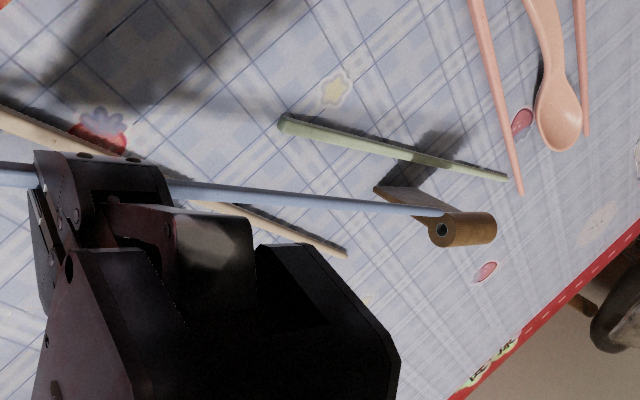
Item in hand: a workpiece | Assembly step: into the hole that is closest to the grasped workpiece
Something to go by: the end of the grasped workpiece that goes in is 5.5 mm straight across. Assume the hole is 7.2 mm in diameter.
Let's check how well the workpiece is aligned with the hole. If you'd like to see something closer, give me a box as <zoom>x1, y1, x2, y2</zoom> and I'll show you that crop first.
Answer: <zoom>400, 160, 500, 260</zoom>
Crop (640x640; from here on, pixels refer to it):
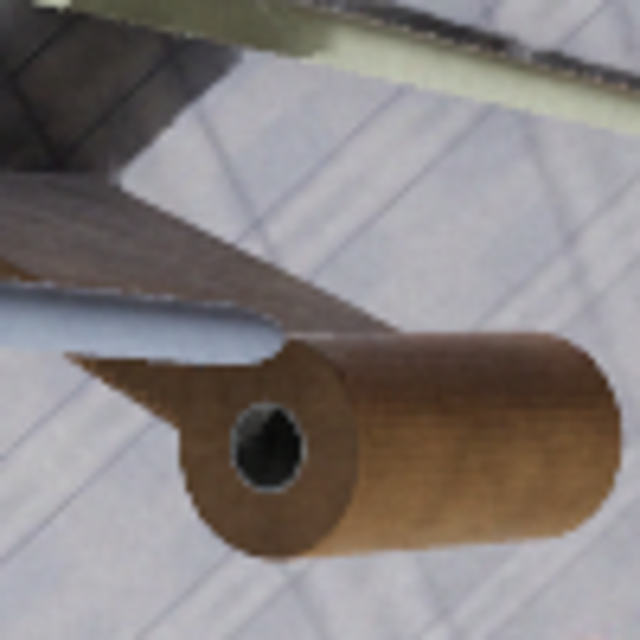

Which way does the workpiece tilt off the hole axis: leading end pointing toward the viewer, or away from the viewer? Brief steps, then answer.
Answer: Leading end at (281, 338)
20 mm back along its center line: (119, 324)
If it were straight, that would be at (131, 341)
The difference has a component of 12.0 px away from the viewer
At about 9.42 px/mm, that's 12.0 / 9.42 = 1.3 mm
Its back end leans asin(1.3 / 20) = 4° that way, so its leading end points toward the viewer
So: toward

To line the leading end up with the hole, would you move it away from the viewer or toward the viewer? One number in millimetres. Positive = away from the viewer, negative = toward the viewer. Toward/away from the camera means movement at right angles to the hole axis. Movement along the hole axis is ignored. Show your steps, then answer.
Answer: Leading end at (281, 338), hole at (267, 447)
Gap along the axis ≈ 0.9 mm
Pushed straight in, it lands at (287, 338)
Its miss has a component of 25.3 px toward the viewer
Scale that way ≈ 9.37 px/mm
Offset = 25.3 / 9.37 = 2.7 mm
So: 2.7

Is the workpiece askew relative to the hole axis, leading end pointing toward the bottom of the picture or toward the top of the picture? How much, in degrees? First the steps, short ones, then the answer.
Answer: Leading end at (281, 338)
20 mm back along its center line: (119, 324)
If it were straight, that would be at (131, 341)
The difference has a component of 17.4 px toward the top of the picture
At about 12.04 px/mm, that's 17.4 / 12.04 = 1.4 mm
Its back end leans asin(1.4 / 20) = 4° that way, so its leading end points toward the bottom of the picture
So: down, 4 deg
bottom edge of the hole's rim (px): (269, 489)
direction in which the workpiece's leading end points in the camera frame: [0.81, 0.07, 0.59]
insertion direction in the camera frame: [0.77, 0.01, 0.64]
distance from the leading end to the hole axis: 9.8 mm
